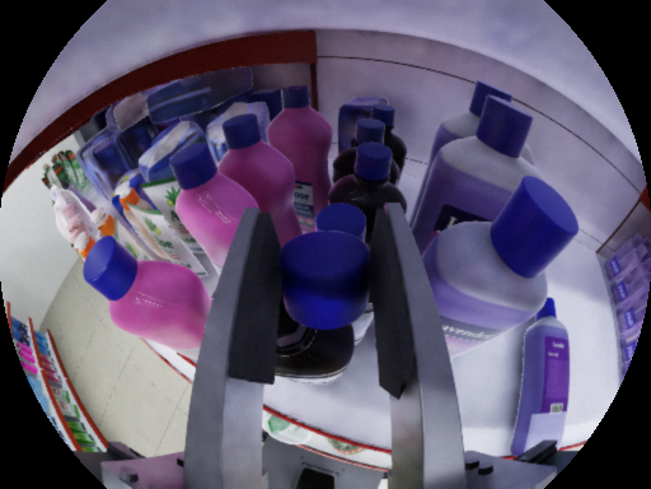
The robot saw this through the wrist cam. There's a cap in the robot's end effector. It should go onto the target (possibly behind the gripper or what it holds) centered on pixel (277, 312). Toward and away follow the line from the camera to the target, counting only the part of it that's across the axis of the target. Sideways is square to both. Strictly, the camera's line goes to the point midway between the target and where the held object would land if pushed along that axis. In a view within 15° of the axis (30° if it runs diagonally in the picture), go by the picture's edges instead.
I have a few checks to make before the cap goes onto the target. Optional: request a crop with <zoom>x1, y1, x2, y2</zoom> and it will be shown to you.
<zoom>210, 190, 440, 420</zoom>
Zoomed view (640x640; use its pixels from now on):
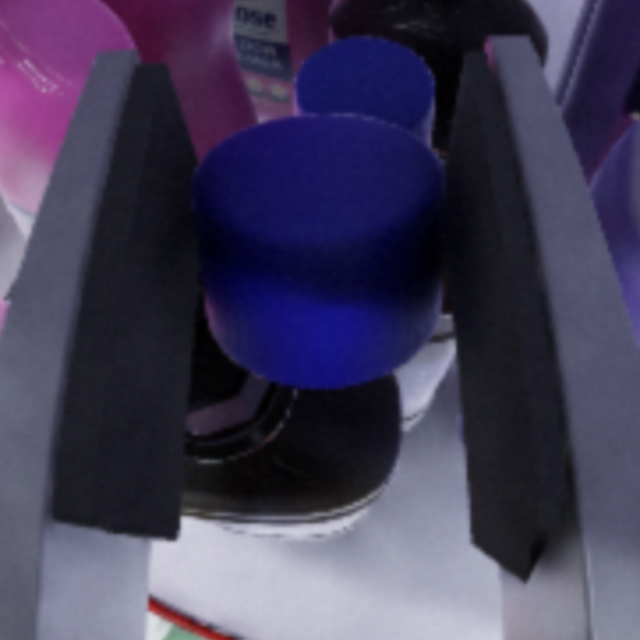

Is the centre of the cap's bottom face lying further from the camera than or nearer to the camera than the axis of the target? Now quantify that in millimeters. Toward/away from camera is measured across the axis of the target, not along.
nearer, 7.9 mm

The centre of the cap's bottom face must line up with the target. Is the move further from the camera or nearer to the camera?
further

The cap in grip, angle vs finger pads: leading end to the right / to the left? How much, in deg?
0°

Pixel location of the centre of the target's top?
[188, 340]

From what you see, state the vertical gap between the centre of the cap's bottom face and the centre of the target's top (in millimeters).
16.9 mm

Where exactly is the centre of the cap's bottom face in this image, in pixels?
[324, 299]

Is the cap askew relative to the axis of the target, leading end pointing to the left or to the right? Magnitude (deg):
left, 7°

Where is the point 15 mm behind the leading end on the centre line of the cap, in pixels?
[318, 197]

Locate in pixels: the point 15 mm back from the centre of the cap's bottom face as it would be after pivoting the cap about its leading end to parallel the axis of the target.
[320, 239]

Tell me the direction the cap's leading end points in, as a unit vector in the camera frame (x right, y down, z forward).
[0.04, 0.87, 0.49]

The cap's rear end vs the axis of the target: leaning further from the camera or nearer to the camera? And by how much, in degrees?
further, 22°

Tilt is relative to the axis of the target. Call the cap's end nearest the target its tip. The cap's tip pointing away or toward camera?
toward

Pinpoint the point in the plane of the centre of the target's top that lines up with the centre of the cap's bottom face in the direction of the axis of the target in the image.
[326, 346]

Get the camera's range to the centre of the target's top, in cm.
9.6 cm
